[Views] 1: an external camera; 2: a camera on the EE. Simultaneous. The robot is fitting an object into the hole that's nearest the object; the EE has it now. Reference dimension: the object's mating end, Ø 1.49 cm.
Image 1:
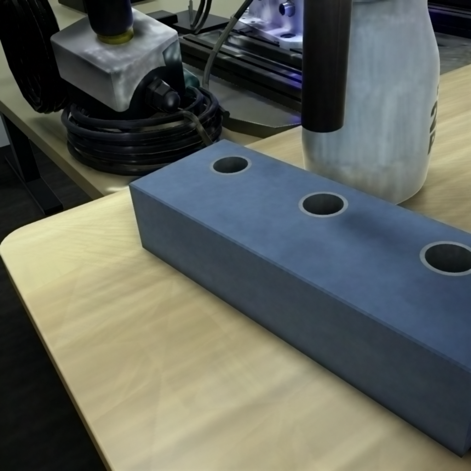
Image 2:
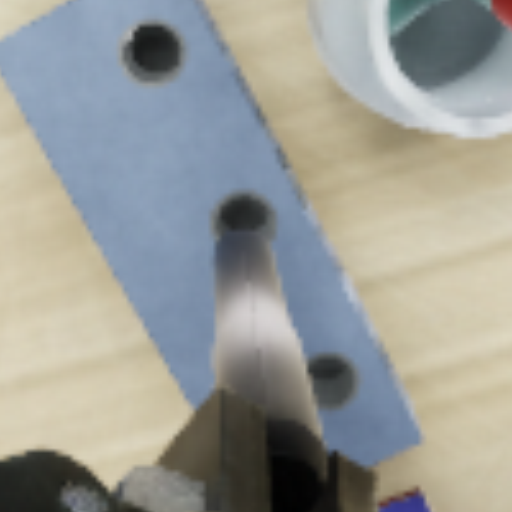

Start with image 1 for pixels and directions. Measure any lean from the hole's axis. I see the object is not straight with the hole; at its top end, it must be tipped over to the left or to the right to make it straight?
It must be tipped to the left.
